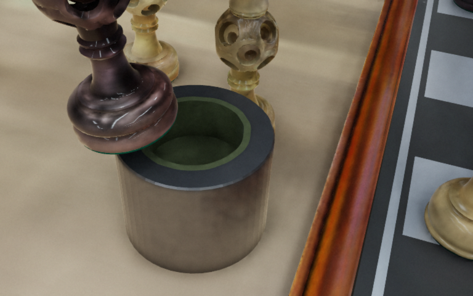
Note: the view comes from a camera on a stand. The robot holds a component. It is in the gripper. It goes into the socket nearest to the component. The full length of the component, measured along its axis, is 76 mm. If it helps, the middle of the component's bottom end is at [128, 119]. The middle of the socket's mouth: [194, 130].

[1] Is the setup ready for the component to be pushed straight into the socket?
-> Not yet. Swing the component's top 9 deg right, pivoting on its leading end. Shift the component 20.0 mm right and 6.1 mm away from the camera. Then guide it straight in.

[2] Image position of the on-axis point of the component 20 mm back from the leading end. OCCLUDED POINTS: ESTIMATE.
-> [110, 64]

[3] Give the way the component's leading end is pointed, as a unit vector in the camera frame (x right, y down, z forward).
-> [0.11, 0.72, 0.68]

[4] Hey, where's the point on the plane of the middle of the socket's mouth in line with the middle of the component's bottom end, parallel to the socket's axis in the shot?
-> [131, 147]

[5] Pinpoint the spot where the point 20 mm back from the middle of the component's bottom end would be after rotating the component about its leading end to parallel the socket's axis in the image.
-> [121, 62]
